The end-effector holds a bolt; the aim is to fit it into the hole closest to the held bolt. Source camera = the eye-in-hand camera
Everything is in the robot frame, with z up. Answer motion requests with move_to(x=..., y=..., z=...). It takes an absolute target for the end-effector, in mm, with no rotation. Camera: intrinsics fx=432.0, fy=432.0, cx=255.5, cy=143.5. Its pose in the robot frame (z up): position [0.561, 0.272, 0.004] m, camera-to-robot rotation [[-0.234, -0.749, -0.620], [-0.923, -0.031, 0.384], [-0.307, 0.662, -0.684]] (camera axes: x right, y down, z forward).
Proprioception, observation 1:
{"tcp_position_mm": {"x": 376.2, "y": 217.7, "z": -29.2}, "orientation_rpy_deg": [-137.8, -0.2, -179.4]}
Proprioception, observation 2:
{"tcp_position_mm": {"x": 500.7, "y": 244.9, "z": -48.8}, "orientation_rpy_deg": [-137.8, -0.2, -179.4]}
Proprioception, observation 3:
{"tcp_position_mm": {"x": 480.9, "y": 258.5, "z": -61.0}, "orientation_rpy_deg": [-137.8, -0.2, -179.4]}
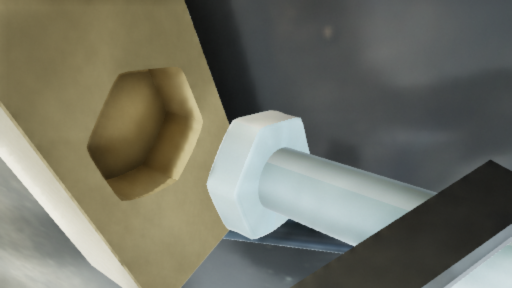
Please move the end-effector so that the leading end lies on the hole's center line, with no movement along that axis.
move_to(x=493.5, y=261.5, z=-52.2)
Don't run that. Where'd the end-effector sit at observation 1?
{"x": 376.2, "y": 217.7, "z": -29.2}
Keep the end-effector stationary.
move_to(x=480.9, y=258.5, z=-61.0)
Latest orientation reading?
[-137.8, -0.2, -179.4]
